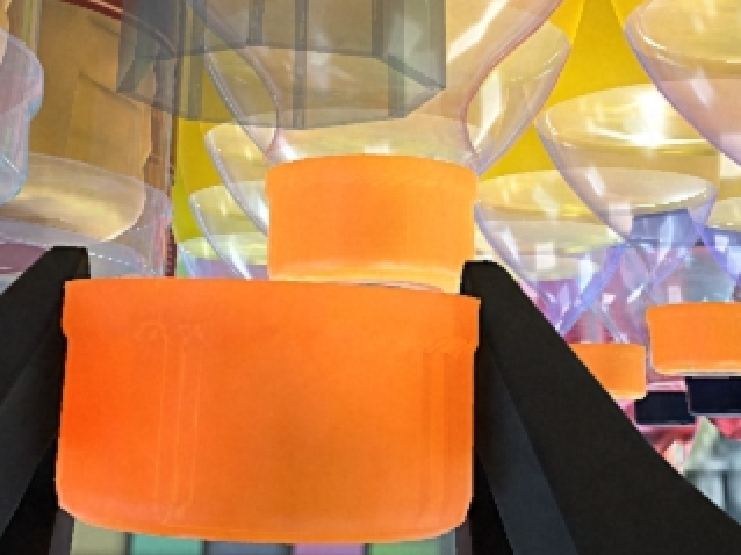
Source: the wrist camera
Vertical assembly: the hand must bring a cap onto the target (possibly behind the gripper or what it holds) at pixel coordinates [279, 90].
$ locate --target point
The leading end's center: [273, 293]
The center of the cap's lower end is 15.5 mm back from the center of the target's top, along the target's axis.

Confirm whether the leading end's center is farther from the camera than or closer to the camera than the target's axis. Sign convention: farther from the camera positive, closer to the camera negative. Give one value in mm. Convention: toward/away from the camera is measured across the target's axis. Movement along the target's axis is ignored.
2.1
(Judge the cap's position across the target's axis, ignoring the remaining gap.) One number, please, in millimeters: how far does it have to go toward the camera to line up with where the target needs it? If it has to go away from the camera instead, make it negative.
+2.1 mm
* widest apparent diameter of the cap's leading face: 417 px
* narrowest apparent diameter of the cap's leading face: 24 px
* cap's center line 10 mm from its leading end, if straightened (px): [269, 432]
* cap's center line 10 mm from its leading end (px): [266, 432]
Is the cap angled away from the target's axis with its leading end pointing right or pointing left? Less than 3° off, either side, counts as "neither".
neither
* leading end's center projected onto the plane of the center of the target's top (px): [279, 97]
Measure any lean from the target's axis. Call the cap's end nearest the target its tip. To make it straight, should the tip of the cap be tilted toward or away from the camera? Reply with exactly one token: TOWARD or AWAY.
AWAY
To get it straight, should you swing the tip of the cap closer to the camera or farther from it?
farther
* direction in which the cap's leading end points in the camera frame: [0.04, -0.95, 0.30]
